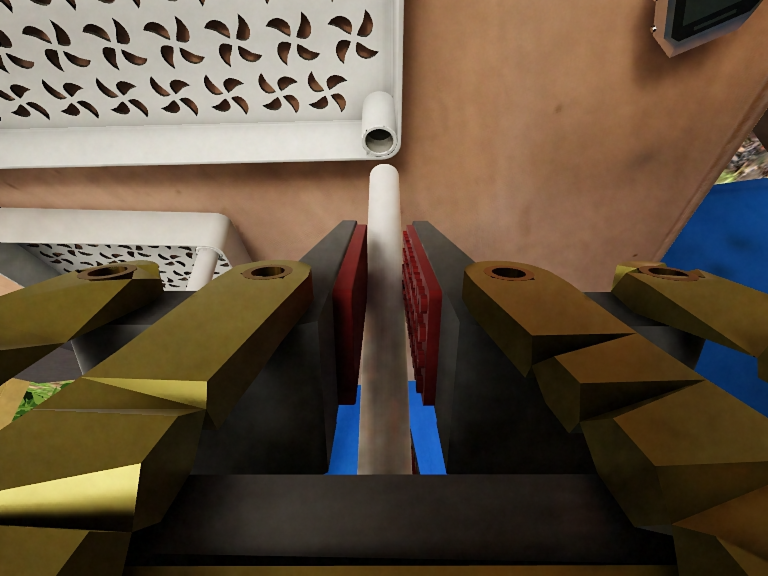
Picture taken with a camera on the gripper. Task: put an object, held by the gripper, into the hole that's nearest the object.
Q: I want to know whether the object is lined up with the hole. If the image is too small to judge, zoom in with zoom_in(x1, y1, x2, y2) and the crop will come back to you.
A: zoom_in(310, 100, 480, 270)
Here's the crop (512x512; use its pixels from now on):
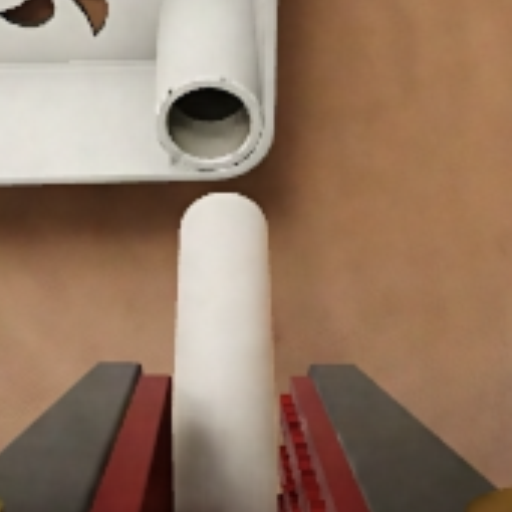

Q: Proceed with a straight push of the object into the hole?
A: Not yet. Tilt the object's tail end 9° to the far side, pivoting on its leading end. Move the object 2.1 mm left and 2.2 mm to the near side. Then push it straight in.

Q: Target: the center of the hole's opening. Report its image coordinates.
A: [209, 126]

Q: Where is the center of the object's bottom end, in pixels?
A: [223, 230]

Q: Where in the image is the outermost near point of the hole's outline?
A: [208, 88]

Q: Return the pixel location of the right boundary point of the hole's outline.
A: [251, 126]

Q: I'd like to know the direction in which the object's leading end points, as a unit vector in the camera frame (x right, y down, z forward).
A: [0.00, -0.78, 0.62]

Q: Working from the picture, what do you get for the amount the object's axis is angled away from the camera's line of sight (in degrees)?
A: 34

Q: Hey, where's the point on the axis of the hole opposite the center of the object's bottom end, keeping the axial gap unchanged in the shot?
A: [208, 217]
